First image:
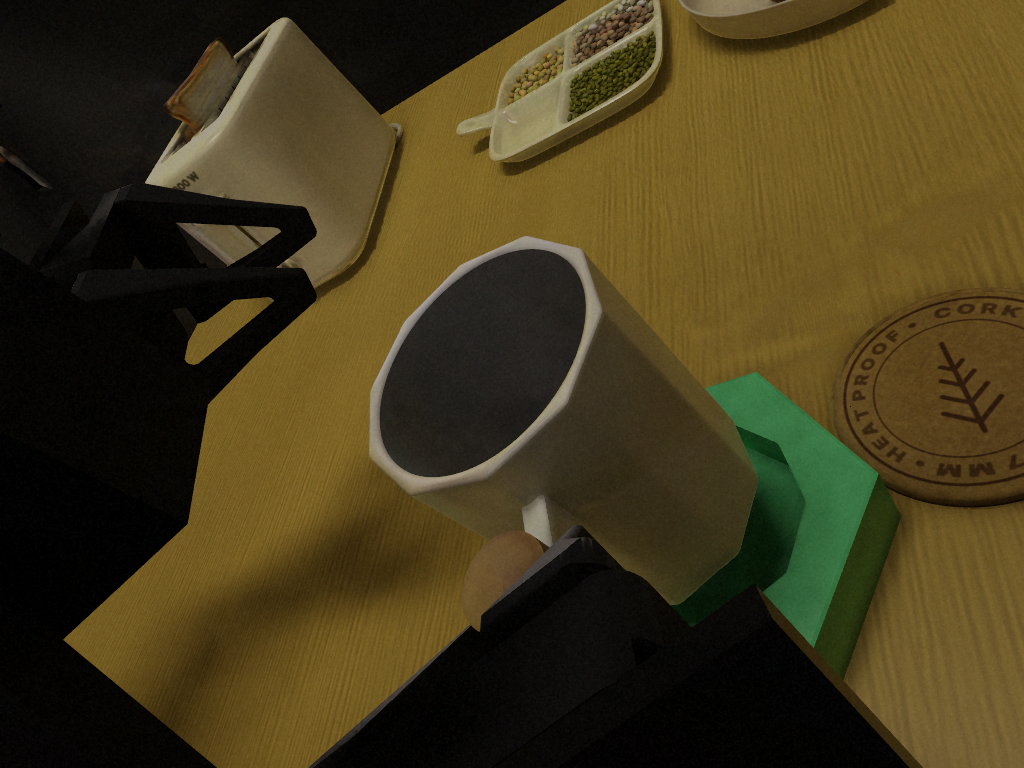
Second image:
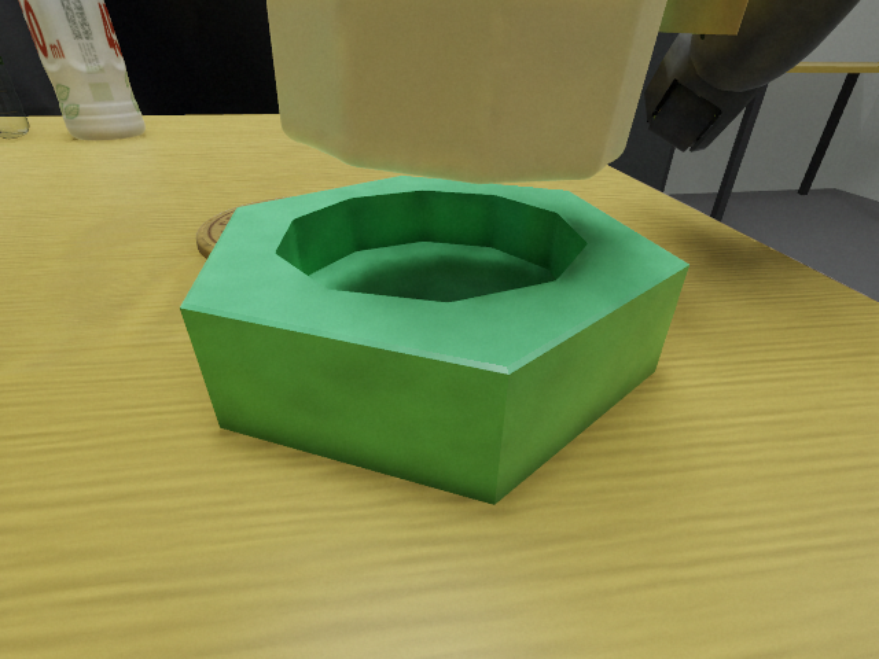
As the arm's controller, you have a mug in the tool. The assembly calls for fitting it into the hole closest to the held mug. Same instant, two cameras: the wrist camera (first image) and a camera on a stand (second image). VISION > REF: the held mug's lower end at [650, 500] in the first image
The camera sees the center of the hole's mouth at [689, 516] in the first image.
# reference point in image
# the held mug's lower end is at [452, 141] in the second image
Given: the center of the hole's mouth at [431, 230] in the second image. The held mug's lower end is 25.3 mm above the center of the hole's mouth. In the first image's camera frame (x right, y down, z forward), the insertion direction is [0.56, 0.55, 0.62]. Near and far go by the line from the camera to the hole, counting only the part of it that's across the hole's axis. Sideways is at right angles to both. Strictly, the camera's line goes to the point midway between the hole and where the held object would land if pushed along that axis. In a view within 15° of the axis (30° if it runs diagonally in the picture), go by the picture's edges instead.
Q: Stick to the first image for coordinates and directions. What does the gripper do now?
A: Tilt the mug's upper end 4 deg right, pivoting on its lower end. Shift the mug 6.6 mm right. Then guide it straight in.
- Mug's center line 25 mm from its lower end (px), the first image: [615, 473]
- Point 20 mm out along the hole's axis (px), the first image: [667, 493]
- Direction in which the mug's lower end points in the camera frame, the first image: [0.60, 0.49, 0.64]
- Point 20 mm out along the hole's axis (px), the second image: [431, 159]
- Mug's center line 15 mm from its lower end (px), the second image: [458, 75]
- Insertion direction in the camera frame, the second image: [-0.01, 0.85, 0.53]
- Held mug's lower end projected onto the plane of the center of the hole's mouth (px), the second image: [450, 235]
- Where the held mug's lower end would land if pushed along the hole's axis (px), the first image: [678, 529]
